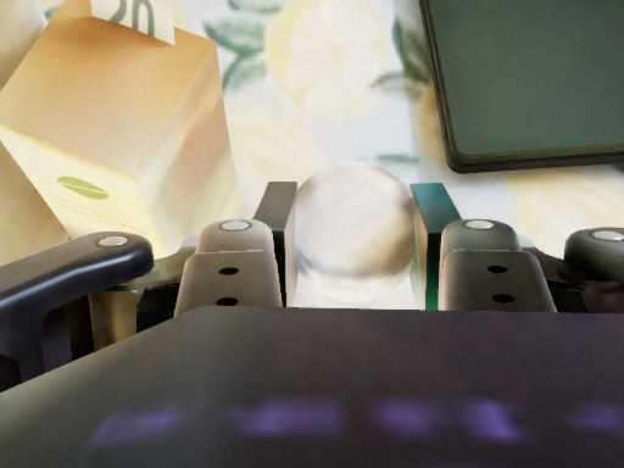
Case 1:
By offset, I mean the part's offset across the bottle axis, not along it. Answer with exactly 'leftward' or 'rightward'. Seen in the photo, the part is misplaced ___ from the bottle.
leftward

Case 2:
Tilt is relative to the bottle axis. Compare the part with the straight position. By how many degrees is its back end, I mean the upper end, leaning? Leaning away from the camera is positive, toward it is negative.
-5°

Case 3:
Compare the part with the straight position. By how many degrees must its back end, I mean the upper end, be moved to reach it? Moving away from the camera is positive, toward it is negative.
+5°

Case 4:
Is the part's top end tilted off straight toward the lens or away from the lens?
Toward the lens, 5 degrees.

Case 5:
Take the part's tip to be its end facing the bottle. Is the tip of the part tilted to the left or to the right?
The tip is tilted to the right.

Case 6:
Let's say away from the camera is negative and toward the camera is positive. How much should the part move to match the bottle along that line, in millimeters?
+5 mm

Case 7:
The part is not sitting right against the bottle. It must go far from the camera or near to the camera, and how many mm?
Near to the camera, by 5 mm.

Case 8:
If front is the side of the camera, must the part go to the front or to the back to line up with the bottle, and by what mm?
To the front, 5 mm.
